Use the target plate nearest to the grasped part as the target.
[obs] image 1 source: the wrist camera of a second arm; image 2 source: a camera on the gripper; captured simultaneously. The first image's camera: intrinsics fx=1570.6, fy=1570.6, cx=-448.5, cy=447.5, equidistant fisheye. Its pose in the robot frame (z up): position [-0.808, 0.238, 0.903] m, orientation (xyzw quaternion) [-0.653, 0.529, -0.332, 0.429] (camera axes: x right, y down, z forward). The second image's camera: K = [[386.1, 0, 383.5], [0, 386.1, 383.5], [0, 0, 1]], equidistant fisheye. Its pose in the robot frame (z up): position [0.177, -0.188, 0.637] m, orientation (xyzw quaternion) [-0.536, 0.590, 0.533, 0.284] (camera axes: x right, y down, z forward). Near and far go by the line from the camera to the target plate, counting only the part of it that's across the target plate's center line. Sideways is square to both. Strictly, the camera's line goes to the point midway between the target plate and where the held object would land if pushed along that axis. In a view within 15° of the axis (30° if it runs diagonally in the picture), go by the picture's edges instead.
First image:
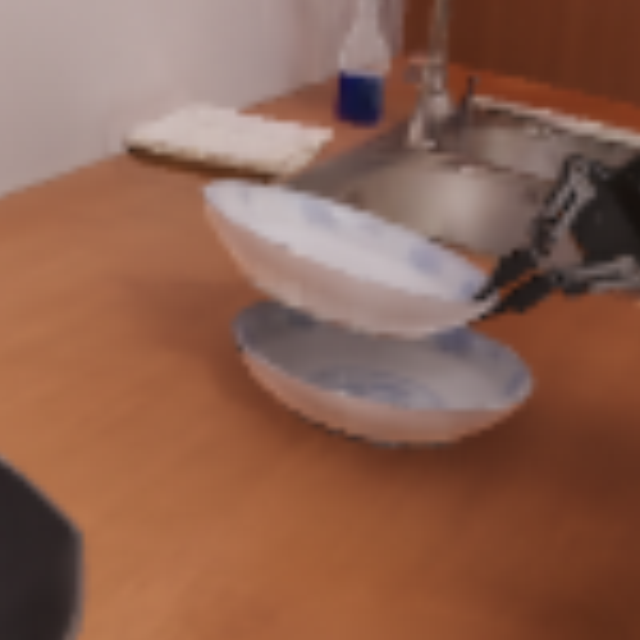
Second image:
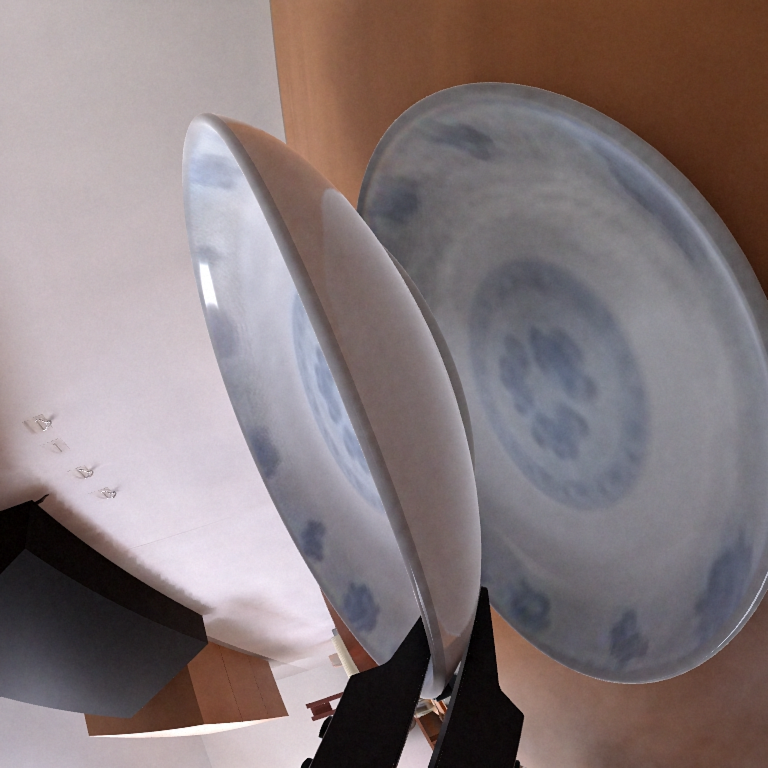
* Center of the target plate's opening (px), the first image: x=383, y=347
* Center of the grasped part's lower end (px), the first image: x=333, y=298
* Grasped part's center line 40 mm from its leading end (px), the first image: x=352, y=239
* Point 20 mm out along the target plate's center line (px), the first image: x=388, y=317
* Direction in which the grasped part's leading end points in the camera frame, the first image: [-0.15, 0.89, 0.44]
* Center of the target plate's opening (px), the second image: x=466, y=426
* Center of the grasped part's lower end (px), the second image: x=358, y=389
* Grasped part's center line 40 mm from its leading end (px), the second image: x=261, y=428
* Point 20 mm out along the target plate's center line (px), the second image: x=414, y=448
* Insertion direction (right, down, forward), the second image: [0.91, -0.32, 0.27]
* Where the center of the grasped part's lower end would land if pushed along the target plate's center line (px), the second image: x=414, y=369
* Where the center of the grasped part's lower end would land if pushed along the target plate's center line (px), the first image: x=327, y=334
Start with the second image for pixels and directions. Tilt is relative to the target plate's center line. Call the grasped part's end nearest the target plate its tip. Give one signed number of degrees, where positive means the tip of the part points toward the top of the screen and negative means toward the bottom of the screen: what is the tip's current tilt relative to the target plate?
2.9
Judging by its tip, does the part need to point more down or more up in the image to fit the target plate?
down
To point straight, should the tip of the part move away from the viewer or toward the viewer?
toward
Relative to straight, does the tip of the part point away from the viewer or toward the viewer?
away
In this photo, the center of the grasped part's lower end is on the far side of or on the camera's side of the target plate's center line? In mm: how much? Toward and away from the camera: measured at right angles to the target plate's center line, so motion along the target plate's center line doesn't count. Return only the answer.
Far side, 27.1 mm
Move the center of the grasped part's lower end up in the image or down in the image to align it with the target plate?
Down
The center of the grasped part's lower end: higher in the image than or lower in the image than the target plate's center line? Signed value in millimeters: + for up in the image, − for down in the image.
26.3
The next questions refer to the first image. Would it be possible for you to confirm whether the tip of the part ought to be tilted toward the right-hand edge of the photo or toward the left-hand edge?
It ought to be tilted toward the right-hand edge.
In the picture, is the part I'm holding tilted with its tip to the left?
Yes
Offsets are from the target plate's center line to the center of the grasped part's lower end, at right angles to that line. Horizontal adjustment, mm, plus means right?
37.4 mm
